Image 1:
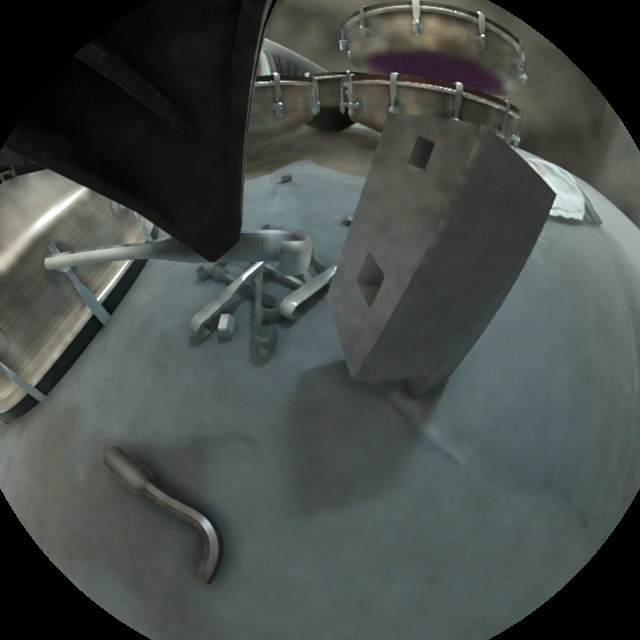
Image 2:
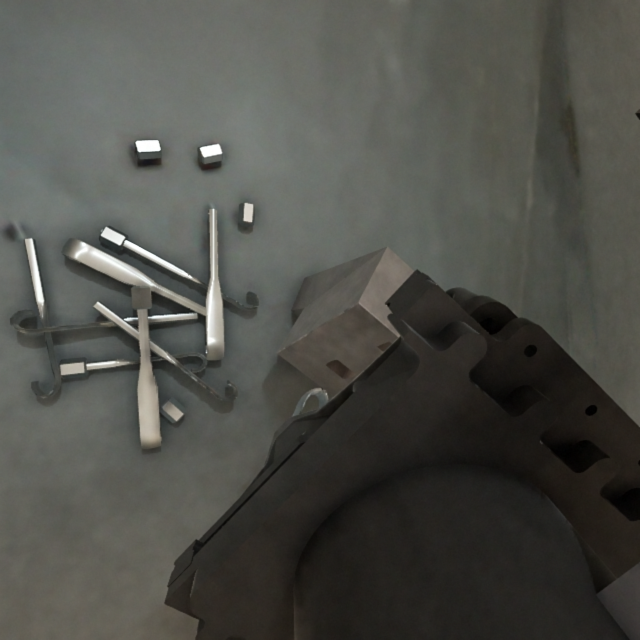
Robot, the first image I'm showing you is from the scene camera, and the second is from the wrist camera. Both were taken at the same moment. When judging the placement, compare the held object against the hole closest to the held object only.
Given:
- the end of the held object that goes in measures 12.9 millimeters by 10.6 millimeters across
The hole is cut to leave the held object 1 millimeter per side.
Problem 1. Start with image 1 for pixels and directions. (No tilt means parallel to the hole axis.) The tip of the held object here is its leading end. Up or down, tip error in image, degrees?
Up 4°

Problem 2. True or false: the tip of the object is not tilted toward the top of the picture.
False

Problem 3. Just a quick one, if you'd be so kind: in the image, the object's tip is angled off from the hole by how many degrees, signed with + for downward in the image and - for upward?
-4°

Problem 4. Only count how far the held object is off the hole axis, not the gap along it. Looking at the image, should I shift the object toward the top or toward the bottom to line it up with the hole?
Shift it toward the bottom of the image.

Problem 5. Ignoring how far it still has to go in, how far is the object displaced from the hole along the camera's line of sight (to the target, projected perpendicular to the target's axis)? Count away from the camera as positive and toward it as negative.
+3.8 mm

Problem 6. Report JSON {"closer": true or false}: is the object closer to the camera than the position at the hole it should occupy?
{"closer": false}

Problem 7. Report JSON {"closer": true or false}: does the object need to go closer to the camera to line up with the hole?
{"closer": true}
